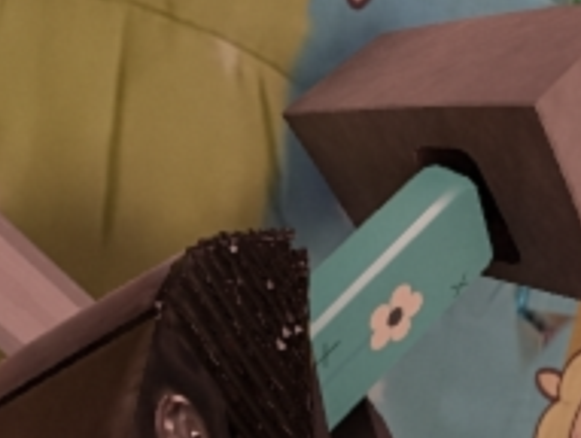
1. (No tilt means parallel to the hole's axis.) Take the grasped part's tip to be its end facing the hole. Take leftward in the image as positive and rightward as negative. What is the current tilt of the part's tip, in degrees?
-2°

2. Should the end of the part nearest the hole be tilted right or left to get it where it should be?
left

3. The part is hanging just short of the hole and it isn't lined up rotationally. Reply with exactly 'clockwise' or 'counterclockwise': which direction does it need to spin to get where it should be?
counterclockwise

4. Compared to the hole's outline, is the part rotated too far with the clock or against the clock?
with

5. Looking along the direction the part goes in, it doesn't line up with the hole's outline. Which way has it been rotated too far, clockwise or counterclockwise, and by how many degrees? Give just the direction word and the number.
clockwise 16

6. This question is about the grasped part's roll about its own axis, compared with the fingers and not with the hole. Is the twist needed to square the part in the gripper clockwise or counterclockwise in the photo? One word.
counterclockwise
